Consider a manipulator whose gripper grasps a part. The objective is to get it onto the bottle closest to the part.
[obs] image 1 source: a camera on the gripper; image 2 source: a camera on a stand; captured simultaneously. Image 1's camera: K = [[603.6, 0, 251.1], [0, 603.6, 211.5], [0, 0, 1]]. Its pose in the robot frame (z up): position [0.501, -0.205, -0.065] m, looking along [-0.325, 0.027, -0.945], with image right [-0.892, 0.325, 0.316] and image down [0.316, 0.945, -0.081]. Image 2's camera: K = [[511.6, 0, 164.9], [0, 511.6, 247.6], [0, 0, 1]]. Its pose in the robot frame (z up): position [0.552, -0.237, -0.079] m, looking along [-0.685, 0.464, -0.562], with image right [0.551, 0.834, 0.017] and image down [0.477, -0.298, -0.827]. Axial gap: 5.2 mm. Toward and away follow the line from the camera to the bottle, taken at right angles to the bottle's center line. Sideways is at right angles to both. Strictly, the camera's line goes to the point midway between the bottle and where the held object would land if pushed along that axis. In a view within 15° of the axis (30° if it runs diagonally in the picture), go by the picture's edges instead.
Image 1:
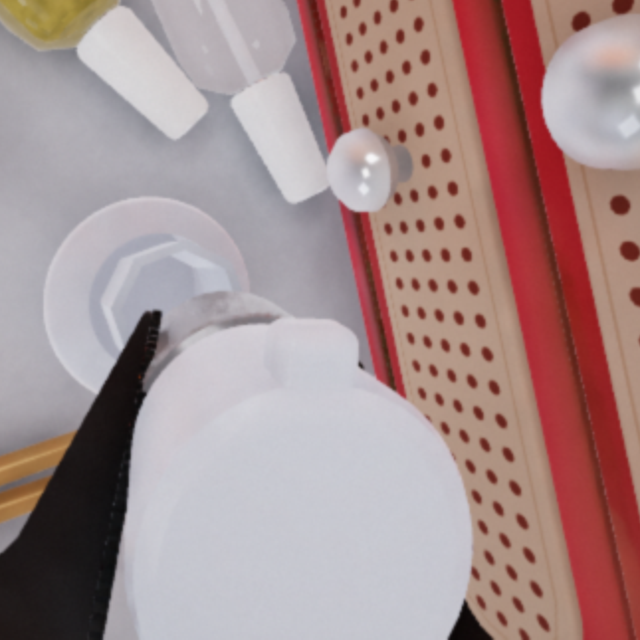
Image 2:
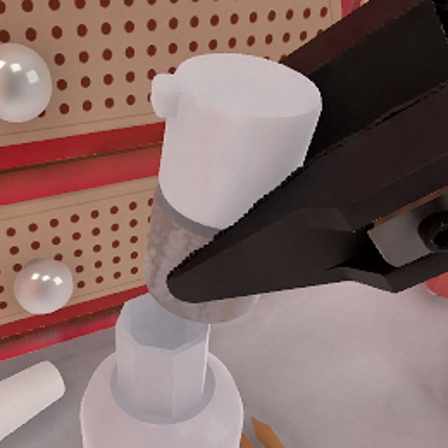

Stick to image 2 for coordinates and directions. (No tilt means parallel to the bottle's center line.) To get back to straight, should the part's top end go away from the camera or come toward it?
Away
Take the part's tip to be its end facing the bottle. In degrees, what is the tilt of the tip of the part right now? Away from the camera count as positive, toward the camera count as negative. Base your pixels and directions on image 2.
+7.0°
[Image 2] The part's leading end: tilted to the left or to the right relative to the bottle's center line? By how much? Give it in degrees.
6.4° left
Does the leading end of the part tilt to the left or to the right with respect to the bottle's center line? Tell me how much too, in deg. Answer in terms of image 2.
6.4° left
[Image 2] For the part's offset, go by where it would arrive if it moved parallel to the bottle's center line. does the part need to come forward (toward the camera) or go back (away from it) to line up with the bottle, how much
forward, 7.3 mm
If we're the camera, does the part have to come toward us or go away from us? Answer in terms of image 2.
toward us
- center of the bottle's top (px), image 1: (182, 310)
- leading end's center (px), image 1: (224, 380)
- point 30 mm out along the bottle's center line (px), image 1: (246, 332)
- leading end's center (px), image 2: (201, 280)
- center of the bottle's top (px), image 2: (163, 320)
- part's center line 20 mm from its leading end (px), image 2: (219, 206)
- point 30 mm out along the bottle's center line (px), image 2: (166, 192)
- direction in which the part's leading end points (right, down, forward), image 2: [-0.12, 0.74, 0.66]
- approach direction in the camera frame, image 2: [-0.02, 0.83, 0.56]
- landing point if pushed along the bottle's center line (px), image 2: (200, 299)
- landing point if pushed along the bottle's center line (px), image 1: (214, 374)
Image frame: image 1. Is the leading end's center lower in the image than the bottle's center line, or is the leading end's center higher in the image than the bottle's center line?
lower
